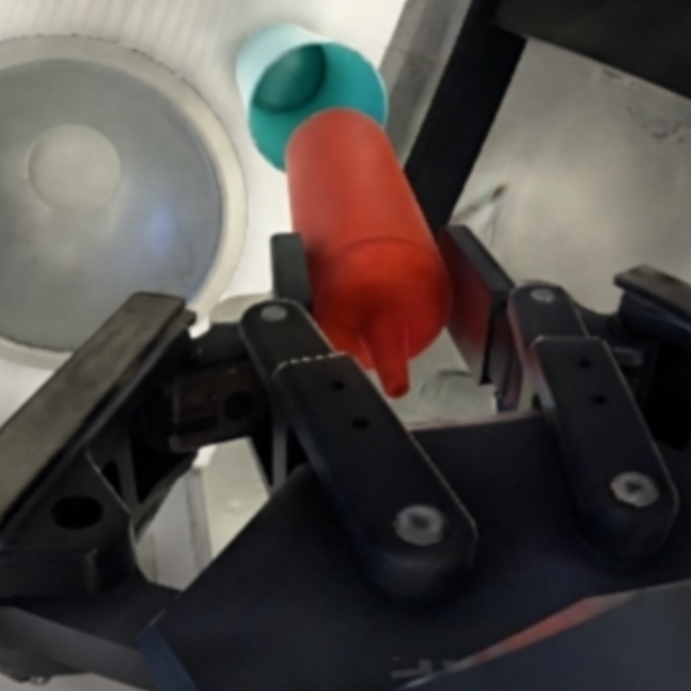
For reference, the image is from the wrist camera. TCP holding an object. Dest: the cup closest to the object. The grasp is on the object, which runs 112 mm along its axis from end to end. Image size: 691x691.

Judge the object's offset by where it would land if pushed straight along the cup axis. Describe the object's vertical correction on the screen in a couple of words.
Move it up

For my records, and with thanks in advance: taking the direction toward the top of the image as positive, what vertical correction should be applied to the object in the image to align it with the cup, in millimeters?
+10.7 mm

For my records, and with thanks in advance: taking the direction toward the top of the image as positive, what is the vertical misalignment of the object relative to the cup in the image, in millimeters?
-10.7 mm

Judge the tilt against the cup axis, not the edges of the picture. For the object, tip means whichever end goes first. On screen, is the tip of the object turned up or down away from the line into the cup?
up

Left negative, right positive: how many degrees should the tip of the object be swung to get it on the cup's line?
-8°

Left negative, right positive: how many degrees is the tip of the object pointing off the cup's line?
8°

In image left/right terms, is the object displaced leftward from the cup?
No

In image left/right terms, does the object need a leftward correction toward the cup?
Yes

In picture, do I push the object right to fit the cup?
No
